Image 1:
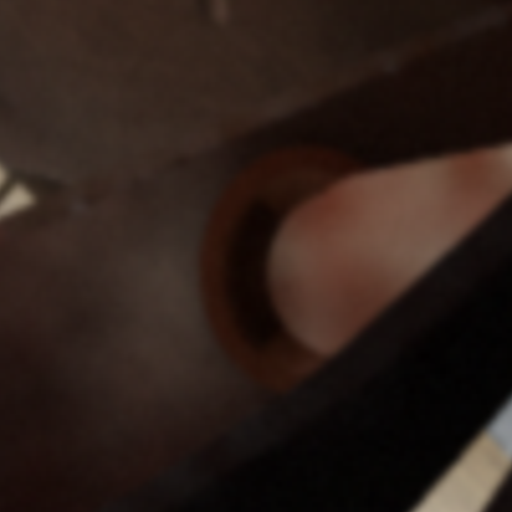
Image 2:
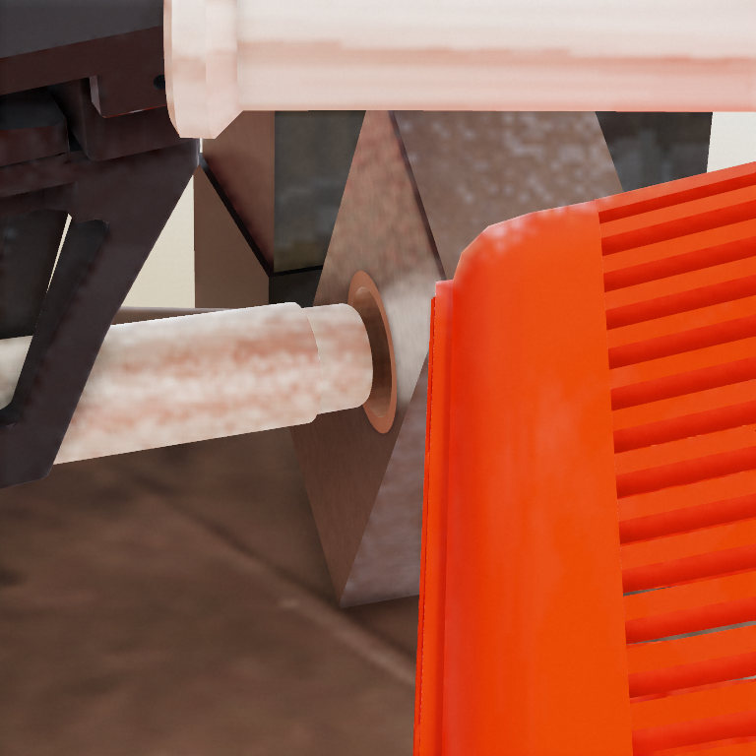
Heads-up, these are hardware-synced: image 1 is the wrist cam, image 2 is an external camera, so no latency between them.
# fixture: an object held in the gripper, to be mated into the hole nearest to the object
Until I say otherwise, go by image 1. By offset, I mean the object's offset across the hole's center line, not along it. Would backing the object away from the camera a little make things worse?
Yes

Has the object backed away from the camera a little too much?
Yes

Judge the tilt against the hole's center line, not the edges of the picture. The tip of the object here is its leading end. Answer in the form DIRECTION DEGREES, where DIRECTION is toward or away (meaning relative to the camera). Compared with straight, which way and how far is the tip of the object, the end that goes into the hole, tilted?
away 4
